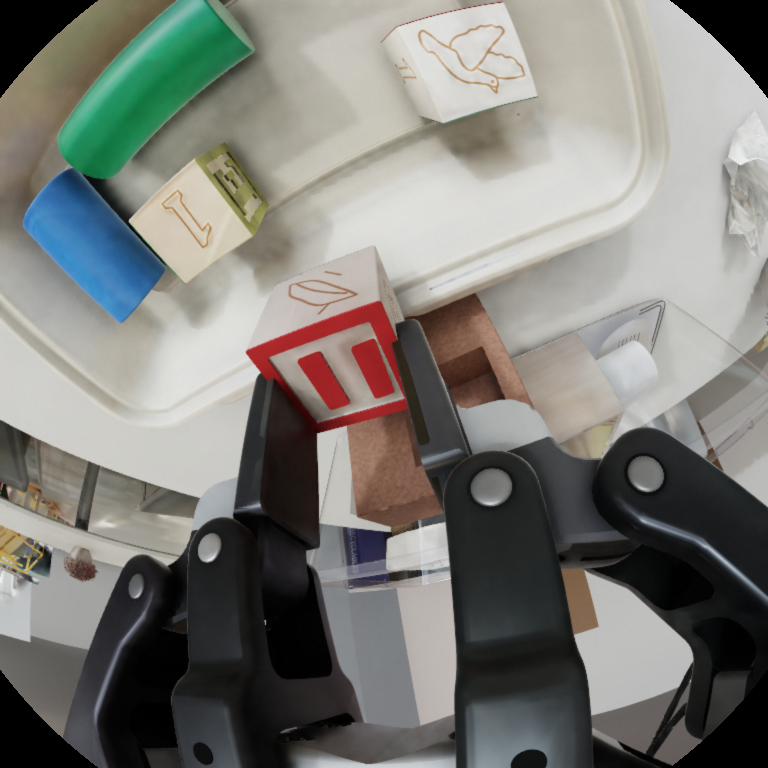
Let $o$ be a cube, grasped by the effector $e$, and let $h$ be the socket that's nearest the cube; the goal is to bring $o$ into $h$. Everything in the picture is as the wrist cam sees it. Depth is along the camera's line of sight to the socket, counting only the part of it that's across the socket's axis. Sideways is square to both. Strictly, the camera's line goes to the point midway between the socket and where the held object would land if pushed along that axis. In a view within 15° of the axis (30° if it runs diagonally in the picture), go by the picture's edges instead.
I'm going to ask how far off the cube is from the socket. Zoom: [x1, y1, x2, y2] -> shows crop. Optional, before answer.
[190, 220, 530, 560]
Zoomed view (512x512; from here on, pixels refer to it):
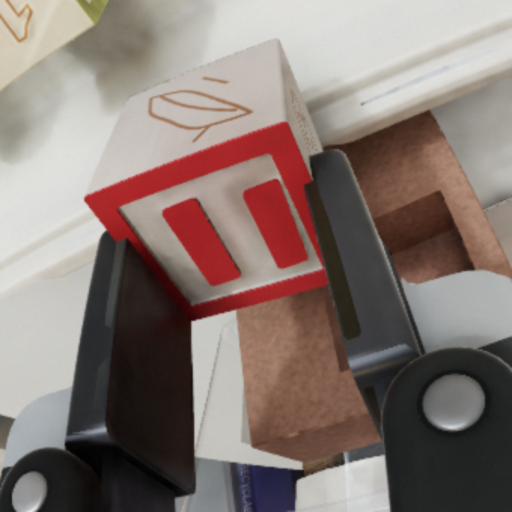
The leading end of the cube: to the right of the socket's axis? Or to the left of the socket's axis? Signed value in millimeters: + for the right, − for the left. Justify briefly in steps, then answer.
Leading end at (262, 240), socket at (394, 276)
Gap along the axis ≈ 31.5 mm
Pushed straight in, it lands at (331, 307)
Its miss has a component of 67.7 px to the left
Scale that way ≈ 4.38 px/mm
Offset = 67.7 / 4.38 = 15.5 mm
Answer: -15.5
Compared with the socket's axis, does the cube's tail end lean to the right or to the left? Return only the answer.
right
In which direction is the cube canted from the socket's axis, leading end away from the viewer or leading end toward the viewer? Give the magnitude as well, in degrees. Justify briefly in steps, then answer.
If it were straight, the cube would be seen about 45° from end-on
It's seen about 50° from end-on
Its tail end leans 50 - 45 = 5° away from the viewer, so its leading end points toward the viewer
Answer: toward, 5°
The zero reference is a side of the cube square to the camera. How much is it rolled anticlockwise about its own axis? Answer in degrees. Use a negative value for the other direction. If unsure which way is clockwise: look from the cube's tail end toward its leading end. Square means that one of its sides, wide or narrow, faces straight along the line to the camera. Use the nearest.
-19
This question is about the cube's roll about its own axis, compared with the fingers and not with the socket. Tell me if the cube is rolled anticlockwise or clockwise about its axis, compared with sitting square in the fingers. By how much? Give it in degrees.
clockwise, 5°
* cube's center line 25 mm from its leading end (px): (202, 130)
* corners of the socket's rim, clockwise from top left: (312, 246), (440, 189), (493, 313), (340, 372)
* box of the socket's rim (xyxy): [312, 189, 493, 372]
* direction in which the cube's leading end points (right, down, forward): [0.33, 0.67, 0.67]
